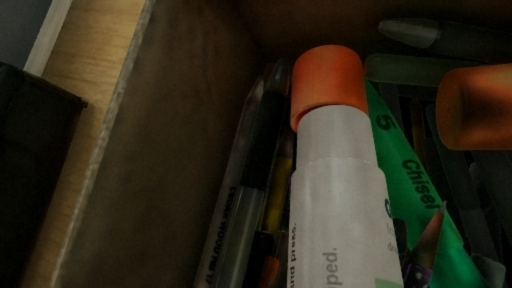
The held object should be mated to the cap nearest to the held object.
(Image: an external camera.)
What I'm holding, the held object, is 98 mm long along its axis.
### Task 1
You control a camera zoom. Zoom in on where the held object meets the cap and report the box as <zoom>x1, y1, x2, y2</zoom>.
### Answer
<zoom>240, 28, 500, 288</zoom>
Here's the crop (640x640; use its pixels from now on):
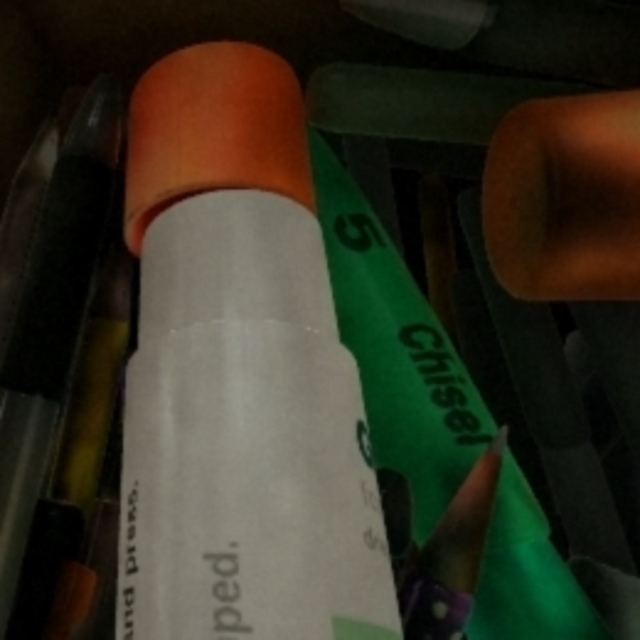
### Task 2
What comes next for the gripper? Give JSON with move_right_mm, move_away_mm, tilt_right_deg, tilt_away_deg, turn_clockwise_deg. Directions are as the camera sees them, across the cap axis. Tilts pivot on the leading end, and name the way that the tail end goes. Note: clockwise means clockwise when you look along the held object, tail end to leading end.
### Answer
{"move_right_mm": -1.5, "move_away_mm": 2.8, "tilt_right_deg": -1, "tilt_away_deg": 7, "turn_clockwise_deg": 0}
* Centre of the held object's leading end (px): [229, 247]
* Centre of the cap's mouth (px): [217, 236]
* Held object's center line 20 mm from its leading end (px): [237, 381]
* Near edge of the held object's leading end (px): [227, 189]
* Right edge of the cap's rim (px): [308, 231]
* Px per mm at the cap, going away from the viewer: 3.7
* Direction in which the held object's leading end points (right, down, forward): [0.10, -0.83, 0.55]
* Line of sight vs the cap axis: 59°
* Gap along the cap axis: 3.6 mm
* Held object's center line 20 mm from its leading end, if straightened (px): [235, 389]
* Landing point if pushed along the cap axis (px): [228, 225]
